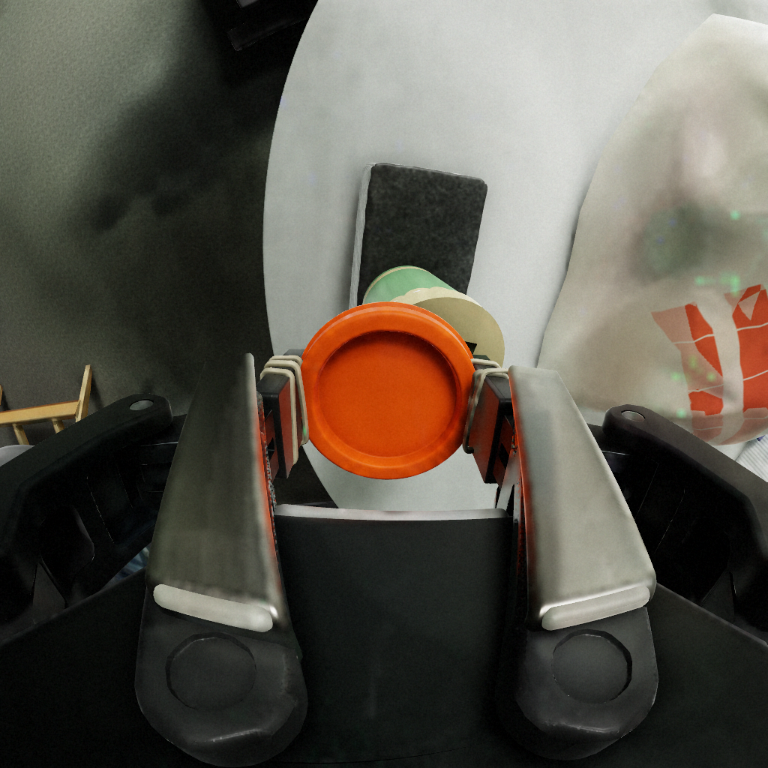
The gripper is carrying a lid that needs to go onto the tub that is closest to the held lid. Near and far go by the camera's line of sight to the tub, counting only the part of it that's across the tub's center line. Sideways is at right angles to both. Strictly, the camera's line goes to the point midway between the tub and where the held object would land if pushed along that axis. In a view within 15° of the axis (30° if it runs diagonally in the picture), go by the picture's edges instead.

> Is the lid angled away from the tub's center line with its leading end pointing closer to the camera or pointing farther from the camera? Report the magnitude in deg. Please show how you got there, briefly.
Leading end at (387, 393)
10 mm back along its center line: (387, 408)
If it were straight, that would be at (393, 415)
The difference has a component of 8.1 px closer to the camera
At about 3.01 px/mm, that's 8.1 / 3.01 = 2.7 mm
Its tail end leans asin(2.7 / 10) = 16° that way, so its leading end points farther from the camera
Answer: 16° farther
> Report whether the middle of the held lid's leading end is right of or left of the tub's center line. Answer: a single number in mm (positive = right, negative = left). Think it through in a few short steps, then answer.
Leading end at (387, 393), tub at (438, 366)
Gap along the axis ≈ 12.2 mm
Pushed straight on, it lands at (380, 370)
Its miss has a component of 54.9 px left
Scale that way ≈ 3.21 px/mm
Offset = 54.9 / 3.21 = 17.1 mm
Answer: -17.1
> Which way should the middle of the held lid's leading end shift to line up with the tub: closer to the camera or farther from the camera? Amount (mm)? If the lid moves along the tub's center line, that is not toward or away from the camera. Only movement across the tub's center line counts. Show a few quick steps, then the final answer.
Leading end at (387, 393), tub at (438, 366)
Gap along the axis ≈ 12.2 mm
Pushed straight on, it lands at (380, 370)
Its miss has a component of 17.8 px closer to the camera
Scale that way ≈ 2.66 px/mm
Offset = 17.8 / 2.66 = 6.7 mm
Answer: 6.7 mm farther
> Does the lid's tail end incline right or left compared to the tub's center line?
left
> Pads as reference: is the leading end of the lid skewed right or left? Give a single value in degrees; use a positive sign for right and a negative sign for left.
+1
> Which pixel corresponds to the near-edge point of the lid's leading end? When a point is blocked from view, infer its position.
(351, 308)
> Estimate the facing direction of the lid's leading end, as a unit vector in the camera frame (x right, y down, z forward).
[0.01, -0.36, 0.93]
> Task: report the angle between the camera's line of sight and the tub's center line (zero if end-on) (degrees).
36
